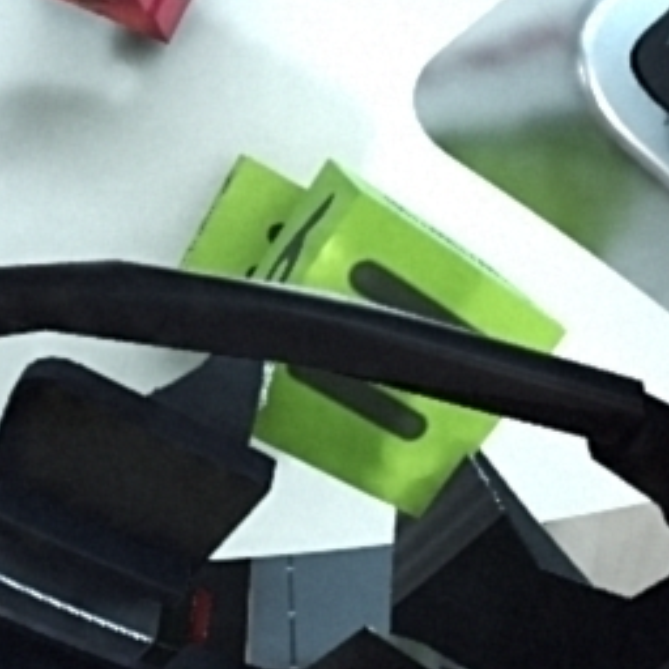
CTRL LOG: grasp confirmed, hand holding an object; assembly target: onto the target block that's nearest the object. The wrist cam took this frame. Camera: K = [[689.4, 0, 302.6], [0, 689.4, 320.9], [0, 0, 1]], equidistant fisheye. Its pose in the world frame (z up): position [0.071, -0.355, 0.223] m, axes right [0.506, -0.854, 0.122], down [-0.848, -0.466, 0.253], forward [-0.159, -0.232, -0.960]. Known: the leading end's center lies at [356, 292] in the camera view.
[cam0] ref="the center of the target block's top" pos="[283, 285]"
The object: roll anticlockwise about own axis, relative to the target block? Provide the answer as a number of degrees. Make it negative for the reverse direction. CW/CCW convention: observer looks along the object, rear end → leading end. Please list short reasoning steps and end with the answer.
Across its leading end, its midline runs from [303, 370] to [412, 210]
Matched to the target block, that would run from [305, 371] to [410, 209]
So it's rolled about 1° clockwise
=> -1
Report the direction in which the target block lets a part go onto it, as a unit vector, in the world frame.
[0.00, 0.00, -1.00]
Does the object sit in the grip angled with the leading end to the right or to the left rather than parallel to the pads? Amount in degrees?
Hard to tell from this view: somewhere between 15° left and 24° right. I'd look again from closer, or from another side.
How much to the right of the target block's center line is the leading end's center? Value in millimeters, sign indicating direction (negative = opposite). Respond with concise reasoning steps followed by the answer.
Leading end at [356, 292], target block at [283, 285]
Gap along the axis ≈ 9.0 mm
Pushed straight on, it lands at [350, 285]
Its miss has a component of 66.7 px to the right
Scale that way ≈ 3.8 px/mm
Offset = 66.7 / 3.8 = 17.6 mm
=> 17.6
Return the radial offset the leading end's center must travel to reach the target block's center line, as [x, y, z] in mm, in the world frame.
[-8.6, 15.3, 0.0]
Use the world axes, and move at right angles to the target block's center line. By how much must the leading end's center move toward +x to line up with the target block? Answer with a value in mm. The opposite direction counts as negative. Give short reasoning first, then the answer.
Move to the right ≈ -17.6 mm, along [0.51, -0.86, 0.00]
Move toward the bottom of the picture ≈ -0.4 mm, along [-0.86, -0.51, 0.00]
x: -17.6 × 0.51 + -0.4 × -0.86 = -8.6 mm
=> -8.6
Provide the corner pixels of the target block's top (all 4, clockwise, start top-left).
[248, 153], [411, 250], [316, 406], [153, 321]
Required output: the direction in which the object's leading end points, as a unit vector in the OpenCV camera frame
[-0.08, -0.35, 0.94]
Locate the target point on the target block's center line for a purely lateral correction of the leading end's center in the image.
[286, 292]
